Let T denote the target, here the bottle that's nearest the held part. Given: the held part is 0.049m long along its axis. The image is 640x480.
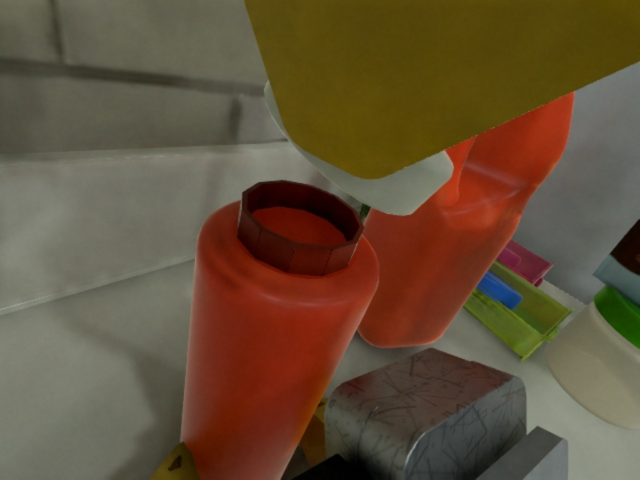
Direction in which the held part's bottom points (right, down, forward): [-0.58, 0.63, 0.51]
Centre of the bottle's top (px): (304, 210)
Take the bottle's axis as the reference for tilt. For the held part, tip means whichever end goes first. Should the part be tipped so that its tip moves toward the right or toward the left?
Its tip should move toward the right.
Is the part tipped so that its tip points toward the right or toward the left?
Its tip points toward the left.
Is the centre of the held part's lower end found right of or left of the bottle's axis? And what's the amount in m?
0.005 m right
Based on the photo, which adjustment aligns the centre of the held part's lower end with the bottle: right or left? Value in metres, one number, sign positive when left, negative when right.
0.005
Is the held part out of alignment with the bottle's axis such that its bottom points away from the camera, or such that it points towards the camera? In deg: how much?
2° away
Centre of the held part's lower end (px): (343, 149)
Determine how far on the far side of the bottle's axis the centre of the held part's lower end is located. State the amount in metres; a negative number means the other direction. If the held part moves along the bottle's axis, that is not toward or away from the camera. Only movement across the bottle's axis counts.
-0.008
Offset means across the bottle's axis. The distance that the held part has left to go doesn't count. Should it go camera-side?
No.
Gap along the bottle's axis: 0.022 m
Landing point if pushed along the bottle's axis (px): (317, 230)
